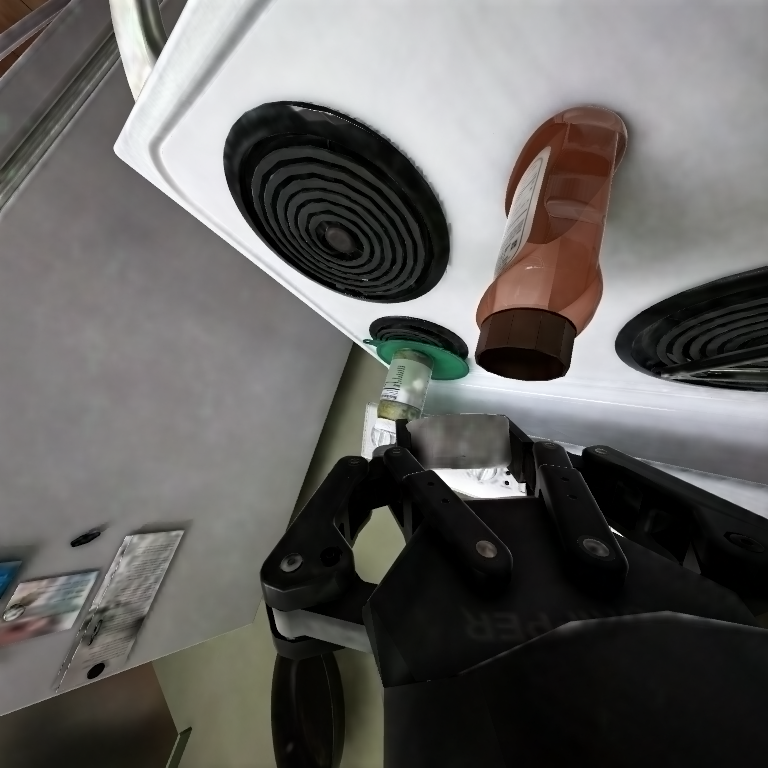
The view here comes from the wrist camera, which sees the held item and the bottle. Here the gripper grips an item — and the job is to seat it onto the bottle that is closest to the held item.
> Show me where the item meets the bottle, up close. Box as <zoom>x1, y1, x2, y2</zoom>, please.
<zoom>320, 230, 640, 550</zoom>
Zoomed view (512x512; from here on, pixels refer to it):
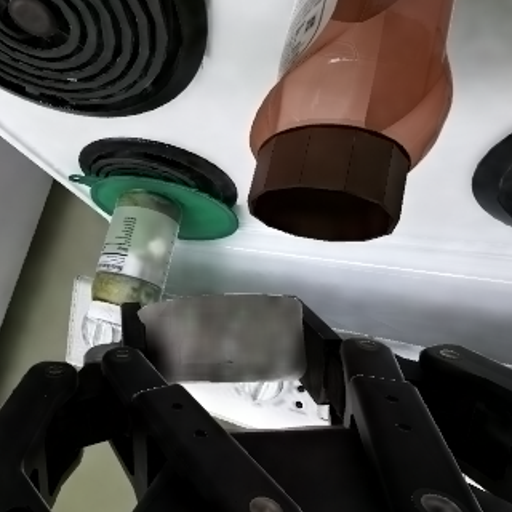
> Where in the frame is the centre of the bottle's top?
(317, 216)
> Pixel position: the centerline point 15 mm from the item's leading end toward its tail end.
(220, 353)
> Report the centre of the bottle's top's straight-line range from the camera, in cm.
16.8 cm
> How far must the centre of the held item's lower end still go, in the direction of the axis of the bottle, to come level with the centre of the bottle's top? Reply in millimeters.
40.8 mm
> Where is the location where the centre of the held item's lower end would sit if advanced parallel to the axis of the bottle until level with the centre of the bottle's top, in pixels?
(243, 202)
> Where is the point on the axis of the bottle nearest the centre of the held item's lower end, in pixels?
(292, 330)
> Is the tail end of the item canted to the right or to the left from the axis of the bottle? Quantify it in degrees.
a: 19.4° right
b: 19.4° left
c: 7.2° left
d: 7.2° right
a
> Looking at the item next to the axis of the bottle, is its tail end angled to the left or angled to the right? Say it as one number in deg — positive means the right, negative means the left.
19.4
